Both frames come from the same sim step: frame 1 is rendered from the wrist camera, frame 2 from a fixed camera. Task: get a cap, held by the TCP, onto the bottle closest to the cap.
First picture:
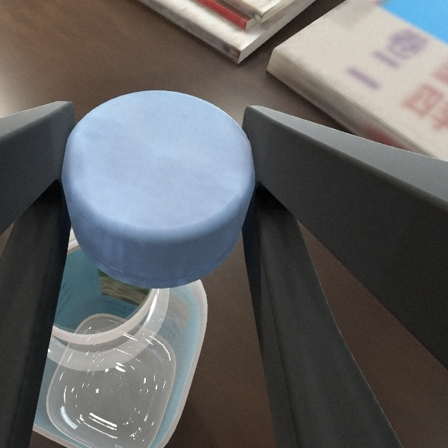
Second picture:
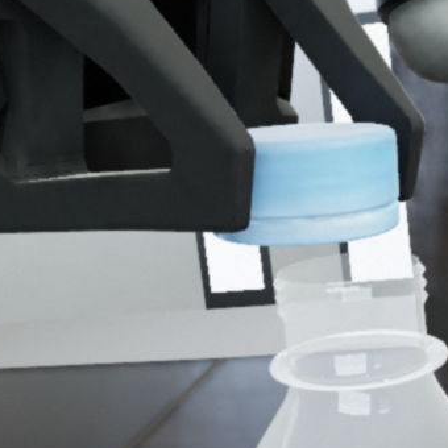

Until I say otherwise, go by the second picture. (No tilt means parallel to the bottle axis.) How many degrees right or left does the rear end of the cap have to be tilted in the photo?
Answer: 4° left.

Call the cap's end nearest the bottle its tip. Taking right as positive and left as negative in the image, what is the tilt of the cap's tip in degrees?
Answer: -4°

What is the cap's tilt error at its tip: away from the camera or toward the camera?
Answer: The tip is off by 3° away from the camera.

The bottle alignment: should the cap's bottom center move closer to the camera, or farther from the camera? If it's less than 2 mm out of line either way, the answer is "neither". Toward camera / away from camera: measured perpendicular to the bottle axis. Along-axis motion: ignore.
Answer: Farther
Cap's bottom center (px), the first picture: [156, 207]
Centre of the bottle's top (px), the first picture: [90, 260]
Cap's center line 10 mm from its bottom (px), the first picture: [158, 174]
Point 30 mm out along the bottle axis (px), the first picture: [75, 176]
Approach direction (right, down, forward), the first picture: [-0.04, 0.61, 0.79]
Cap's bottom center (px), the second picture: [305, 227]
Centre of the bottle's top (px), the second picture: [347, 269]
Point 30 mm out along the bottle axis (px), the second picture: [328, 100]
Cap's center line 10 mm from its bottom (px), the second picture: [302, 166]
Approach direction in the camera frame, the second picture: [0.13, 0.98, 0.15]
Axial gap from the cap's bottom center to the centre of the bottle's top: 10.3 mm
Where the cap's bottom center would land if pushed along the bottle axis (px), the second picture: [312, 288]
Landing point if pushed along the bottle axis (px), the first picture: [154, 232]

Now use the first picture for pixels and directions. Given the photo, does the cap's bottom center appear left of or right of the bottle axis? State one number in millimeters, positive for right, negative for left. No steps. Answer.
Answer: 12.4

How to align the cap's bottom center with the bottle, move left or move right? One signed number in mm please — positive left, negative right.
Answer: 12.4
